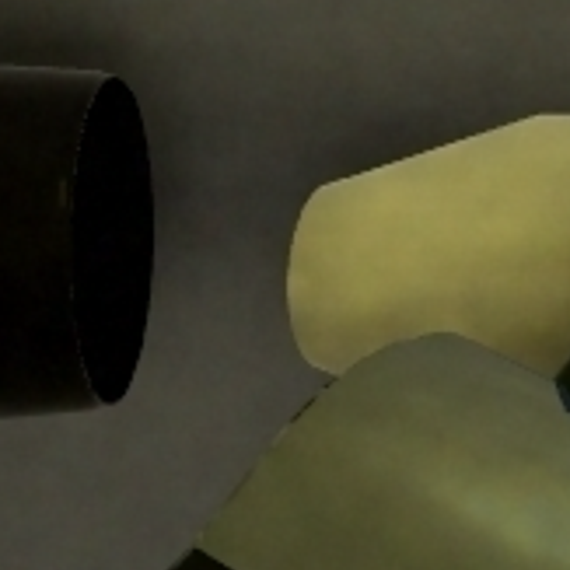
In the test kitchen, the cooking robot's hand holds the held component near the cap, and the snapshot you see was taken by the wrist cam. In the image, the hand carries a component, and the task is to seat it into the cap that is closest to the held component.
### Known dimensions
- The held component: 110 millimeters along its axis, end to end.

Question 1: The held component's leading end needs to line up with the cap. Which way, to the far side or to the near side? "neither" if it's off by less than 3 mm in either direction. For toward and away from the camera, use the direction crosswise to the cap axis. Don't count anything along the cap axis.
neither

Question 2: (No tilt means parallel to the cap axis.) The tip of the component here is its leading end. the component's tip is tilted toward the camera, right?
no

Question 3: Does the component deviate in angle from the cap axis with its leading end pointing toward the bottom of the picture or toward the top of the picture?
Up

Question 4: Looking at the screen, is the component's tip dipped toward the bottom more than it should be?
No
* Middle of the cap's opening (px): x=107, y=238
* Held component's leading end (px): x=327, y=275
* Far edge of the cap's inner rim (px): x=146, y=238
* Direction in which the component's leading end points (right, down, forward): [-0.94, 0.03, 0.33]
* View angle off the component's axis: 65°
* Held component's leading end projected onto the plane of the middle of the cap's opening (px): x=106, y=280
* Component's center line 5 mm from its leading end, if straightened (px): x=439, y=273
